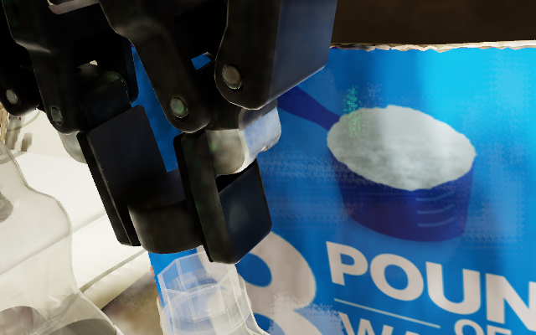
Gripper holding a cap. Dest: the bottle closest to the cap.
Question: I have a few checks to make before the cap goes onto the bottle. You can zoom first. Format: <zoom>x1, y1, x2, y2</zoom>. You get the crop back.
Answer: <zoom>90, 115, 310, 335</zoom>
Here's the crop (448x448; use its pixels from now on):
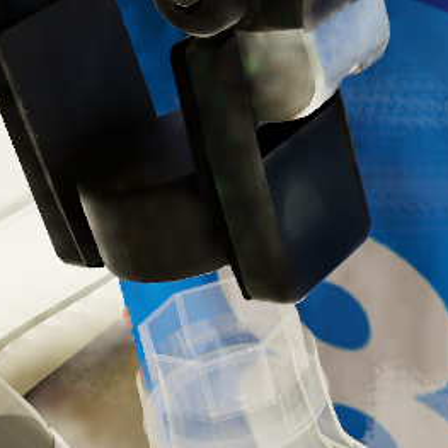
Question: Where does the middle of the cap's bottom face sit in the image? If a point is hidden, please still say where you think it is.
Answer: (206, 225)
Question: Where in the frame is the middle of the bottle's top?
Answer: (216, 318)
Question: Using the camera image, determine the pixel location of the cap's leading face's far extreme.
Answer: (197, 185)
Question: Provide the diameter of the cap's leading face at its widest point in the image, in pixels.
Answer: 214
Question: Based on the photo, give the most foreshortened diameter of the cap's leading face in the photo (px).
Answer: 87
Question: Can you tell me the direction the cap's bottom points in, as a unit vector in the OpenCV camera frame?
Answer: [0.27, 0.89, 0.36]
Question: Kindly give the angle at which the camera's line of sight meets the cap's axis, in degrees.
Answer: 65.8
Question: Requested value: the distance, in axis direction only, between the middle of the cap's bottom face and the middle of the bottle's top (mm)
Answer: 17
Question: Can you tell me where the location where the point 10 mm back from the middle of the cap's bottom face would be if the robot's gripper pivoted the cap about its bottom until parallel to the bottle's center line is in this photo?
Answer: (191, 162)
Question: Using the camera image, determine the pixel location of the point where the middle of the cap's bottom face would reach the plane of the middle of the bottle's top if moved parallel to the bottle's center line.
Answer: (229, 328)
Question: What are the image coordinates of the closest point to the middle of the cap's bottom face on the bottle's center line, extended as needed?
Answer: (193, 216)
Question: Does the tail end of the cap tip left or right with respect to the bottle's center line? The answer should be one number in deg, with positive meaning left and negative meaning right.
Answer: 6.7
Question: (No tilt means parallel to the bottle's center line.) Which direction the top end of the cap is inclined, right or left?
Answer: It is inclined to the left.
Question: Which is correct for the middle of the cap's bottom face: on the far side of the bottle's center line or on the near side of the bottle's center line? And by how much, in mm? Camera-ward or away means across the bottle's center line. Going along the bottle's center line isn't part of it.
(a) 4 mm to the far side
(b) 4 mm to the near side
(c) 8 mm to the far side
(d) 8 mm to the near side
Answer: b
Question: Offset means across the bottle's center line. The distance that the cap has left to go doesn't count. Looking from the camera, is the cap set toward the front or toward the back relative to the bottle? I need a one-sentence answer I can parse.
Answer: It is set toward the front.
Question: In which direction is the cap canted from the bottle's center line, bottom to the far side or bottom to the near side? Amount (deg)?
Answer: 2.3° to the near side
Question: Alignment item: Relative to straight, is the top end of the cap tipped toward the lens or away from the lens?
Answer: The top end is tipped 2.3° away from the lens.
